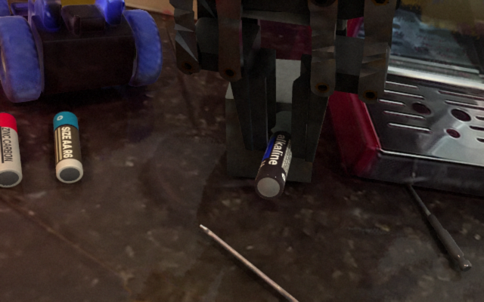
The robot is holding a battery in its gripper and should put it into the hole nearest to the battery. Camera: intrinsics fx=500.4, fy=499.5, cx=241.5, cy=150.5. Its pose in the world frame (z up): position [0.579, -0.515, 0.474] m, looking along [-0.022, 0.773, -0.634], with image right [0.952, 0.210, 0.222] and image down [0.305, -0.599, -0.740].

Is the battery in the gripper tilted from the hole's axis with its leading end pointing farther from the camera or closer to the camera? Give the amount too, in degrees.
farther, 10°
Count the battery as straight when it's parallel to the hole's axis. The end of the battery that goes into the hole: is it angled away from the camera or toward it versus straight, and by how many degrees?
Away from the camera, 10°
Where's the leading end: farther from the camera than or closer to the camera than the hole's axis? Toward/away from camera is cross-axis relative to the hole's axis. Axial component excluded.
farther
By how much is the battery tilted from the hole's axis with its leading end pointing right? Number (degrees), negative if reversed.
5
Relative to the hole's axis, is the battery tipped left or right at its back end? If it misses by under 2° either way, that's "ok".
left
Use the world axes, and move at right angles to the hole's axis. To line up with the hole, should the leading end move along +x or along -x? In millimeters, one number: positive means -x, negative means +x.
-0.7
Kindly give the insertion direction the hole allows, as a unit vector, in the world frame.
[-0.08, 1.00, 0.00]
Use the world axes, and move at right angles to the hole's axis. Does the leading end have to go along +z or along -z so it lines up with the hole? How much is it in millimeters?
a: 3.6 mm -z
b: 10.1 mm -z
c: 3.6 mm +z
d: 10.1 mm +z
c
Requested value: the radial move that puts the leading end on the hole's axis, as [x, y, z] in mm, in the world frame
[0.7, 0.1, 3.6]
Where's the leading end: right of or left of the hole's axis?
left
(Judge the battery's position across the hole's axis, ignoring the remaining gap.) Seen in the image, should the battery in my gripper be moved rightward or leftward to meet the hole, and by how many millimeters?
Rightward, 1.3 mm
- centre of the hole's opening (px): (286, 125)
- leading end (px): (282, 140)
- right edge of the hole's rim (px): (304, 127)
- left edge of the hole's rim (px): (269, 123)
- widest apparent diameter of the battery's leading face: 24 px
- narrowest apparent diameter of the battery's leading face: 21 px
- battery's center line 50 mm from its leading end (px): (268, 187)
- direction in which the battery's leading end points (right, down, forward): [0.20, -0.46, 0.86]
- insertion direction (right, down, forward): [0.13, -0.62, 0.77]
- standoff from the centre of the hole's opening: 10.2 mm
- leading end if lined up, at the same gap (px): (285, 135)
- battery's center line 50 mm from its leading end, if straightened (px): (275, 203)
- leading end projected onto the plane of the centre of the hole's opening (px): (283, 129)
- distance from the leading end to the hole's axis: 3.7 mm
